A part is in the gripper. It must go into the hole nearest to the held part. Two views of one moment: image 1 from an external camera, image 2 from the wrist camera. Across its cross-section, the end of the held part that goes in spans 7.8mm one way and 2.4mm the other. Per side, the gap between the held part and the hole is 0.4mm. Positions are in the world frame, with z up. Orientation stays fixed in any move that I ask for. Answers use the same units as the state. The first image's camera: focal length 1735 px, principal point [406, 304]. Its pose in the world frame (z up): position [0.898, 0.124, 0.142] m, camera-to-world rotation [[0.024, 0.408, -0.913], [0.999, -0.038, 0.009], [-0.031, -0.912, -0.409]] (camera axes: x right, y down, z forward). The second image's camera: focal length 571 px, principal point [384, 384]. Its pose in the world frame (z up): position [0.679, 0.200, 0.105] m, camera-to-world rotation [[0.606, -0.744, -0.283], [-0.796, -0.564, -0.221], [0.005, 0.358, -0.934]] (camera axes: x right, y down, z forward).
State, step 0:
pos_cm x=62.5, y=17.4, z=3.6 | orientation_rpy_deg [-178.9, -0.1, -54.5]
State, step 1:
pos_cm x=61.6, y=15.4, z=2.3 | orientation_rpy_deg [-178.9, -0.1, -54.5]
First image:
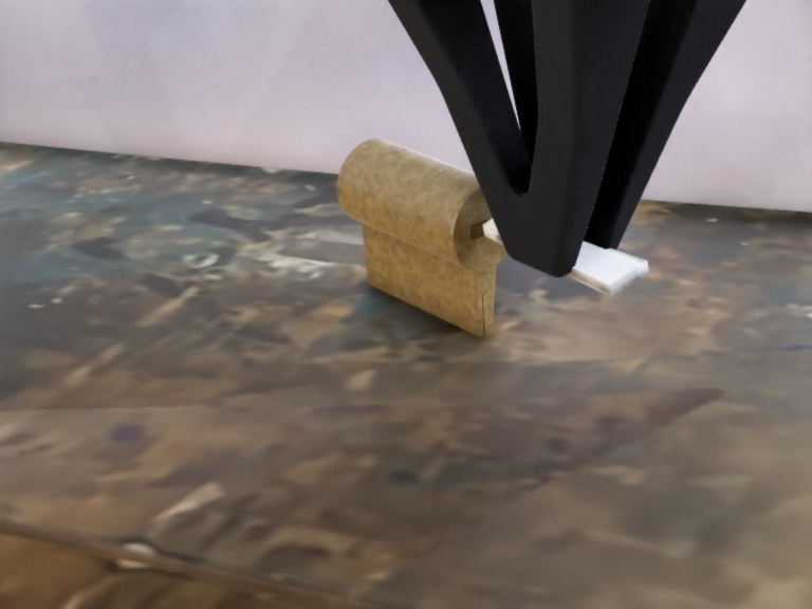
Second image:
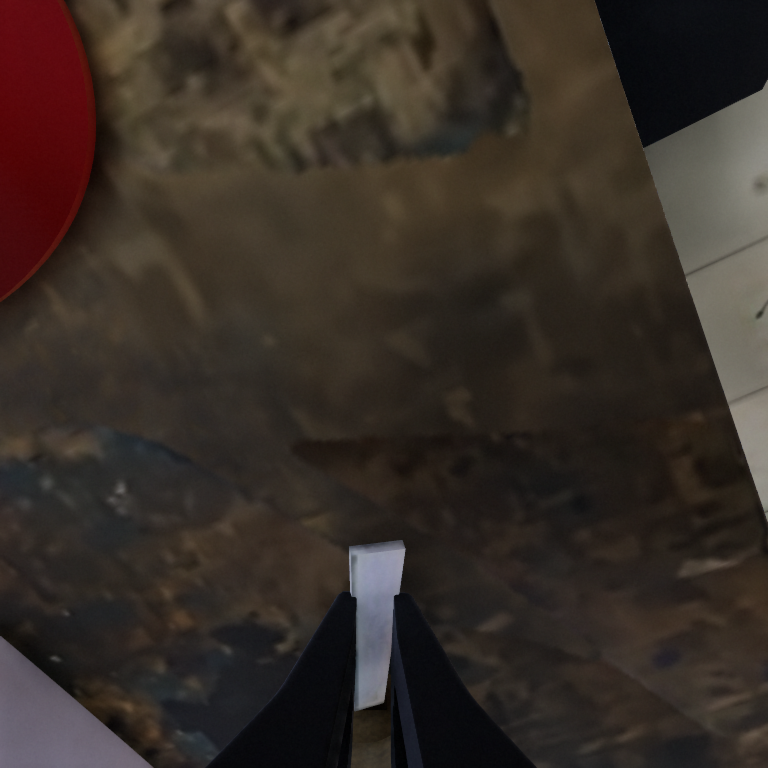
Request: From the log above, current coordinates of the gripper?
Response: x=61.6, y=15.4, z=2.3
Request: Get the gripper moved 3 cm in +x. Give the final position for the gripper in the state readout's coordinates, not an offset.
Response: x=64.6, y=15.4, z=2.3
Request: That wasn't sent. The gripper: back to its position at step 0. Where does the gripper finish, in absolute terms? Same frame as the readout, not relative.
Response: x=62.5, y=17.4, z=3.6
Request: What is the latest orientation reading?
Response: [-178.9, -0.1, -54.5]
